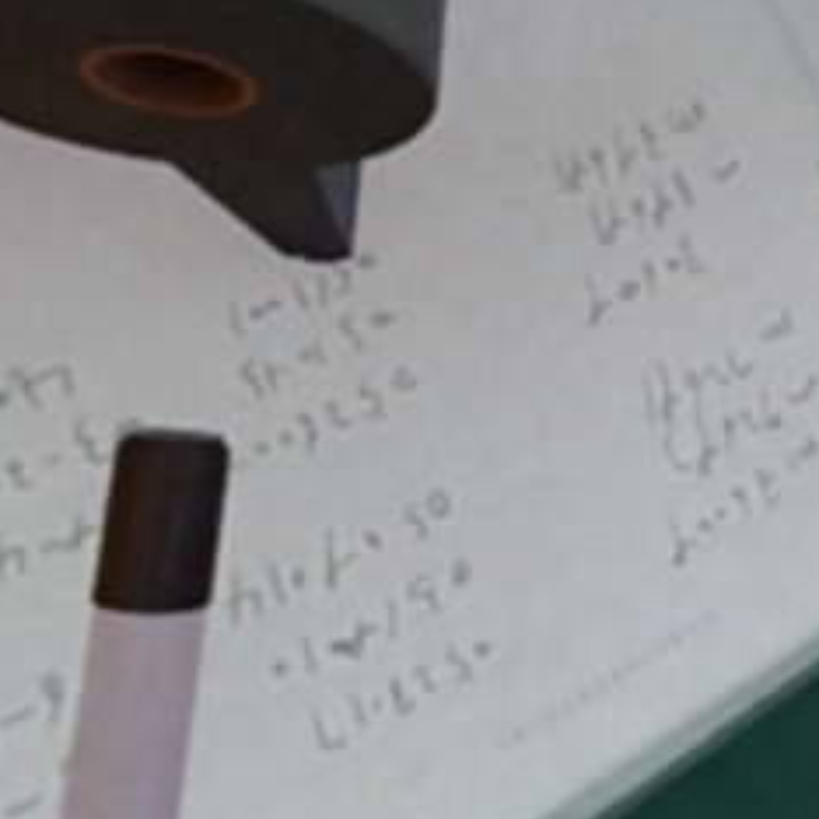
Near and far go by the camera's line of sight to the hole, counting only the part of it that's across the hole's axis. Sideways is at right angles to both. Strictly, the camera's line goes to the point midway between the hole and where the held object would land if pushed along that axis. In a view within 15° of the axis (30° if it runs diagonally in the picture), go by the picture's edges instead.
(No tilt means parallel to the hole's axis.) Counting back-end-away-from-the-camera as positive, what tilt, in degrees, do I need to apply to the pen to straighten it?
-13 degrees
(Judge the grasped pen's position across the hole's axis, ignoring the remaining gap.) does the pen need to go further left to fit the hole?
yes
